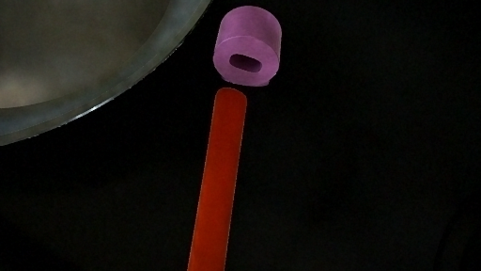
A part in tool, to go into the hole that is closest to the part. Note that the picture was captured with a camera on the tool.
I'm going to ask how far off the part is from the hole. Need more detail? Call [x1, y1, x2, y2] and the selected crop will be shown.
[170, 10, 330, 170]
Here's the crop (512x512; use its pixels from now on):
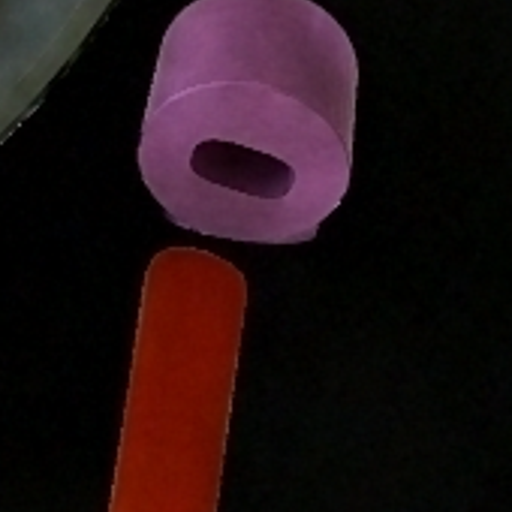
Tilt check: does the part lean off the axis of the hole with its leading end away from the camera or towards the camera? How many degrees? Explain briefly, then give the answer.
If it were straight, the part would be seen about 50° from end-on
It's seen about 51° from end-on
Its tail end leans 51 - 50 = 1° away from the camera, so its leading end points towards the camera
Final answer: towards, 1°
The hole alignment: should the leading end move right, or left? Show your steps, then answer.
Leading end at (200, 258), hole at (242, 169)
Gap along the axis ≈ 14.3 mm
Pushed straight in, it lands at (211, 194)
Its miss has a component of 27.1 px left
Scale that way ≈ 5.97 px/mm
Offset = 27.1 / 5.97 = 4.5 mm
Final answer: right
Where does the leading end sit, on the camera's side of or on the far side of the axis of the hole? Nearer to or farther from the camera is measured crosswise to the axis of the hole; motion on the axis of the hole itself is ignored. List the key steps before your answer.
Leading end at (200, 258), hole at (242, 169)
Gap along the axis ≈ 14.3 mm
Pushed straight in, it lands at (211, 194)
Its miss has a component of 29.4 px away from the camera
Scale that way ≈ 4.28 px/mm
Offset = 29.4 / 4.28 = 6.9 mm
Final answer: far side
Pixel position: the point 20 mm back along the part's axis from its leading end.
(184, 359)
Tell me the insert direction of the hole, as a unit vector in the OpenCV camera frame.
[0.12, -0.84, 0.54]
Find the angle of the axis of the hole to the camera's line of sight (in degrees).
45°
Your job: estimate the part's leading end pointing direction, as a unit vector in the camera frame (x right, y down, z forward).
[0.10, -0.85, 0.52]
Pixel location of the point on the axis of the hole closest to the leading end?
(232, 234)
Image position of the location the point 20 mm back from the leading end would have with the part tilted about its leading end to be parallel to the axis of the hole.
(182, 357)
